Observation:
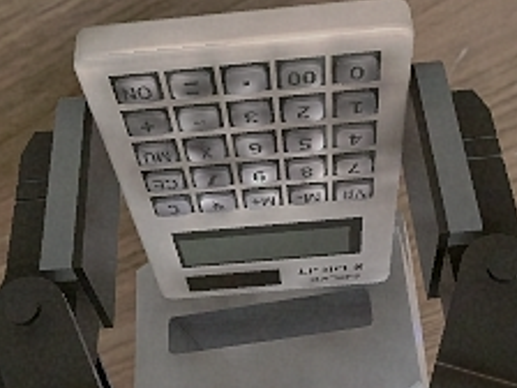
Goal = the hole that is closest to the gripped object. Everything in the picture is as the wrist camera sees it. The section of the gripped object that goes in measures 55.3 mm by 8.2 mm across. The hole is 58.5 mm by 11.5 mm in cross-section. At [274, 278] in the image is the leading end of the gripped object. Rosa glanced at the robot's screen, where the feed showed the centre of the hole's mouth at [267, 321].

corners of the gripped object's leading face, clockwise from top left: [165, 273], [383, 254], [387, 283], [164, 301]
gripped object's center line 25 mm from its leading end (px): [267, 225]
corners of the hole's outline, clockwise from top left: [168, 317], [368, 286], [373, 325], [168, 355]
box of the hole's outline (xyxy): [168, 286, 373, 355]
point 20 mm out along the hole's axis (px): [248, 294]
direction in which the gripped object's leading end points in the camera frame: [0.08, 0.53, 0.84]
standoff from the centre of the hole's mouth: 30.0 mm
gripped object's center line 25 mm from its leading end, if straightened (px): [247, 233]
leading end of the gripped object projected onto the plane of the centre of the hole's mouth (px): [300, 320]
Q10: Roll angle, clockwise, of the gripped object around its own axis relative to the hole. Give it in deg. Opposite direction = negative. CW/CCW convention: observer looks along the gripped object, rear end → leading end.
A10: 0
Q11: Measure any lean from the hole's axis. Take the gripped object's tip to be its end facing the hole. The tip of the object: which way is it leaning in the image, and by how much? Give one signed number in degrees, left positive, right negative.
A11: 10°
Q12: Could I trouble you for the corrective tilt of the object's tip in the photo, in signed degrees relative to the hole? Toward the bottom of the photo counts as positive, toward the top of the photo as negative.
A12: -4°
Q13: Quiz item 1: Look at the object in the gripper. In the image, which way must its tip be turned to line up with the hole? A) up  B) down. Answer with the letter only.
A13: A
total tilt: 11°
